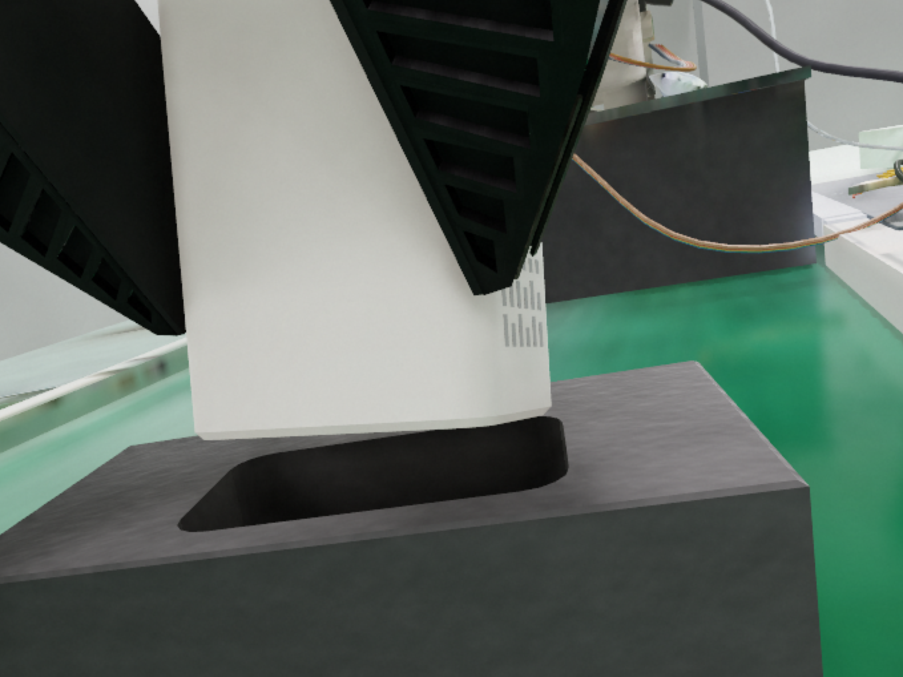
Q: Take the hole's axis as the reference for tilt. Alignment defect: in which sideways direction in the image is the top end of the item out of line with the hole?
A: Right

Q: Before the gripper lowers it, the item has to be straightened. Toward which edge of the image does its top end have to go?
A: Left

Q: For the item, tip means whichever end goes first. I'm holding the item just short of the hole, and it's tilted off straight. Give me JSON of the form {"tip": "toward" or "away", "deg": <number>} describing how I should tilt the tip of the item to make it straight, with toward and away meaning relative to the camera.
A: {"tip": "away", "deg": 11}
